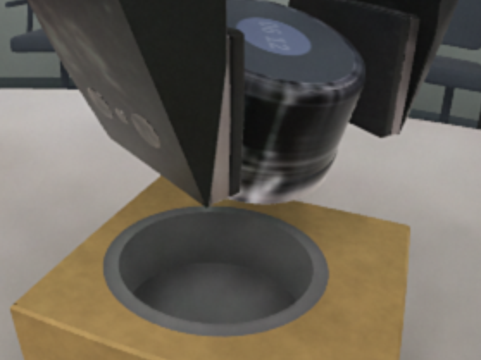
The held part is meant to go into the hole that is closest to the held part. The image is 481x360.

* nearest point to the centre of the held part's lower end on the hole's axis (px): (220, 161)
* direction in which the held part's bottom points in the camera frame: [-0.18, 0.63, 0.76]
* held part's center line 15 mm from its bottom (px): (264, 64)
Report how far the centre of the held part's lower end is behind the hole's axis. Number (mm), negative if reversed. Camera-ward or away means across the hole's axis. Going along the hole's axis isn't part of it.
11
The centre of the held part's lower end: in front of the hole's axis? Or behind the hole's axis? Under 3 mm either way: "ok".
behind
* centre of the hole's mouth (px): (215, 259)
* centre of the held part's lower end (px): (241, 137)
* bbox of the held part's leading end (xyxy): [150, 85, 328, 205]
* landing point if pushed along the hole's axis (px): (236, 226)
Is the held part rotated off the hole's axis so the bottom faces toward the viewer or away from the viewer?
away
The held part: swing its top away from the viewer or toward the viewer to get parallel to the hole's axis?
away
